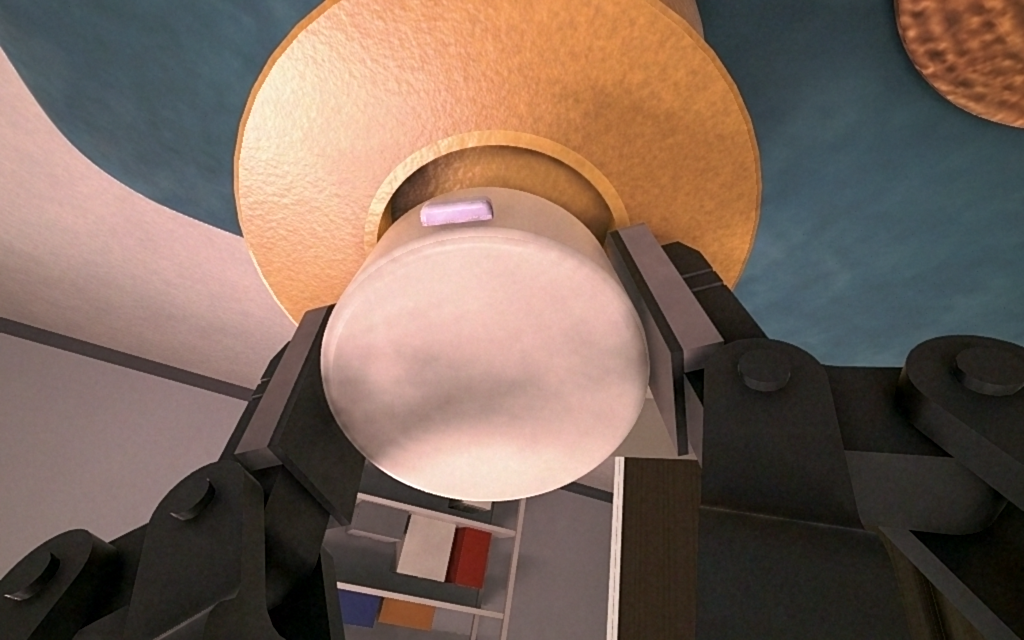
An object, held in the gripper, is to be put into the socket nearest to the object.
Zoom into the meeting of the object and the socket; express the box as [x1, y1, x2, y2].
[230, 0, 710, 480]
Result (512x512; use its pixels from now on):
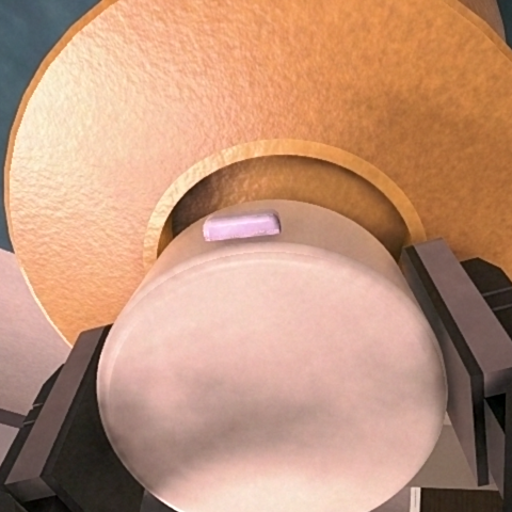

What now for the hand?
Tilt the object's tail end 13° away from the camera, pivoting on its leading end. Shift the object 1 mm right and 3 mm towards the camera. Then slide it straight in.

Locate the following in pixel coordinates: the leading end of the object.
(277, 336)

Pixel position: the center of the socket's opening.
(286, 281)

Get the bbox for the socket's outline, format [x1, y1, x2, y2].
[156, 154, 415, 370]

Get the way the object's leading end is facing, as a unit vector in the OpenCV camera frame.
[-0.02, -0.48, 0.88]

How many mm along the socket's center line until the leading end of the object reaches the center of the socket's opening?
14 mm

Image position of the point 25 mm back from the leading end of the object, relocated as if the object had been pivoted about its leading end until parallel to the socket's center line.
(271, 437)

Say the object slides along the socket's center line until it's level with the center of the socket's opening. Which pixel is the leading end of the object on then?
(280, 293)
